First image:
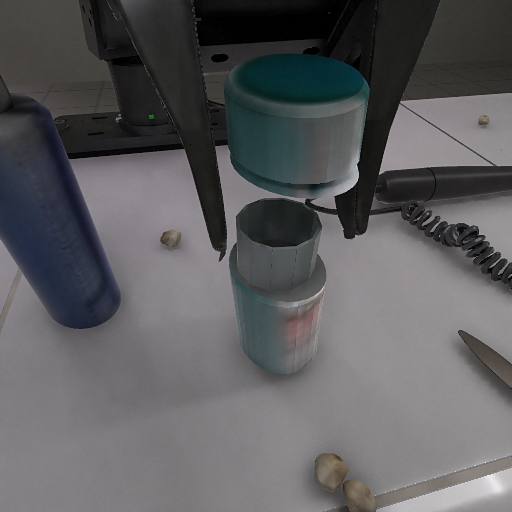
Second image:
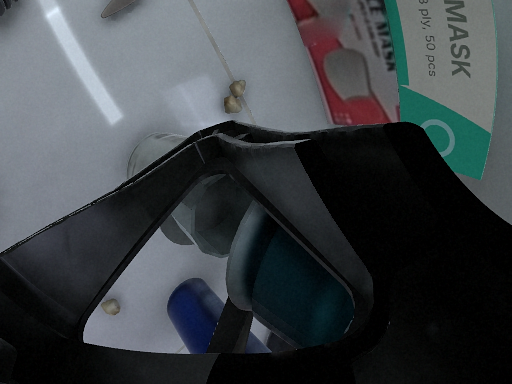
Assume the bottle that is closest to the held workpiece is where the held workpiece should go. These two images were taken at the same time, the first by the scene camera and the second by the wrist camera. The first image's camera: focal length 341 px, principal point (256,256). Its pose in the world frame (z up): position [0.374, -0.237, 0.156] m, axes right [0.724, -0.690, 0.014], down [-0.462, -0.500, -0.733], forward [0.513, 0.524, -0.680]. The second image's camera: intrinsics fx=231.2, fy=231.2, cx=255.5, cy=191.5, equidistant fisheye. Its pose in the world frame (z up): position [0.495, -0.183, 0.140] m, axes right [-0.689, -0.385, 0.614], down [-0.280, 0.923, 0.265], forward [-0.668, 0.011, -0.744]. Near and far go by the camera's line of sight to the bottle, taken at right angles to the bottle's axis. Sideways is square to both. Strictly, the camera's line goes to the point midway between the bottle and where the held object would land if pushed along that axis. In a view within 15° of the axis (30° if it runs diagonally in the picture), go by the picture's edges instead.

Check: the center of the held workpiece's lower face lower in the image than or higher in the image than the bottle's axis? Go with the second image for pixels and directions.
Higher

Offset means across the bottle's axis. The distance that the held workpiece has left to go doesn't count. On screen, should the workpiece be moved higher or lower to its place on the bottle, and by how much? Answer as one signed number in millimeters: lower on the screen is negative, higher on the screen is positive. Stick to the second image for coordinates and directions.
-2.8 mm

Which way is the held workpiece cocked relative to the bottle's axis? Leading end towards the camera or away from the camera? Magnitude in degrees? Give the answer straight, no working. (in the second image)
0°

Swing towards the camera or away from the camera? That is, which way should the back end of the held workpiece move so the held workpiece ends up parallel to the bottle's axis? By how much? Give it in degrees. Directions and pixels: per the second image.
0°
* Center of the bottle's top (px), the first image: (278,221)
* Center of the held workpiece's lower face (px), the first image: (292,160)
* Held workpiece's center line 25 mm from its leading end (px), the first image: (301,69)
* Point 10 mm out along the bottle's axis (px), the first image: (280,197)
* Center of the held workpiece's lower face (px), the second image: (290,237)
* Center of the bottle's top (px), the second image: (234,215)
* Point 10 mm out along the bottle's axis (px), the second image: (252,227)
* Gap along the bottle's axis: 24.6 mm
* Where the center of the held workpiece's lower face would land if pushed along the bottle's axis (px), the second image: (235,206)
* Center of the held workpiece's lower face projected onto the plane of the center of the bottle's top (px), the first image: (286,224)

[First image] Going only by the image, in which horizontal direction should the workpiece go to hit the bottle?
Leftward

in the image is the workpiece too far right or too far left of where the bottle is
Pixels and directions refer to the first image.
too far right
